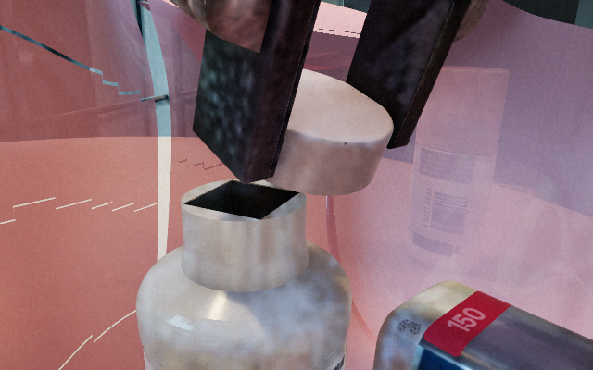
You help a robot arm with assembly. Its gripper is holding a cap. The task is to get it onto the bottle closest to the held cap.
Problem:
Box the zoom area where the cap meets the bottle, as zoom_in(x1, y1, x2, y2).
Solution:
zoom_in(140, 10, 480, 350)
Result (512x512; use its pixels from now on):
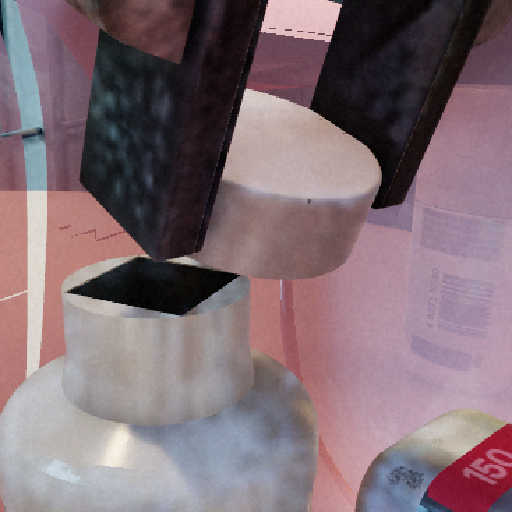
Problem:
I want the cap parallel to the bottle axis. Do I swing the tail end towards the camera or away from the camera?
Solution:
Away
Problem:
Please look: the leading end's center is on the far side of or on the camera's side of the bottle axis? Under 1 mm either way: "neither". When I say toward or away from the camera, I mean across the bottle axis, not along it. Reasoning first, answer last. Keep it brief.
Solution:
Leading end at [239, 207], bottle at [157, 282]
Gap along the axis ≈ 11.8 mm
Pushed straight on, it lands at [238, 275]
Its miss has a component of 6.0 px away from the camera
Scale that way ≈ 2.04 px/mm
Offset = 6.0 / 2.04 = 2.9 mm
So: Far side
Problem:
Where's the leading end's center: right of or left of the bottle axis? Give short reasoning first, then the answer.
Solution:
Leading end at [239, 207], bottle at [157, 282]
Gap along the axis ≈ 11.8 mm
Pushed straight on, it lands at [238, 275]
Its miss has a component of 81.4 px right
Scale that way ≈ 6.09 px/mm
Offset = 81.4 / 6.09 = 13.4 mm
So: Right
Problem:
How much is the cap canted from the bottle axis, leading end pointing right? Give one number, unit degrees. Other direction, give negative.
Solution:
-13
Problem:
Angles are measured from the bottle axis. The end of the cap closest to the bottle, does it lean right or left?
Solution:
It leans left.
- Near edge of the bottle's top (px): [151, 319]
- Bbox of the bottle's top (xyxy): [61, 254, 250, 318]
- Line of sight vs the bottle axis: 70°
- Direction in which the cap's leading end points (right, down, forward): [-0.26, 0.80, 0.54]
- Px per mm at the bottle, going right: 6.2
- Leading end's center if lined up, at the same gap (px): [155, 211]
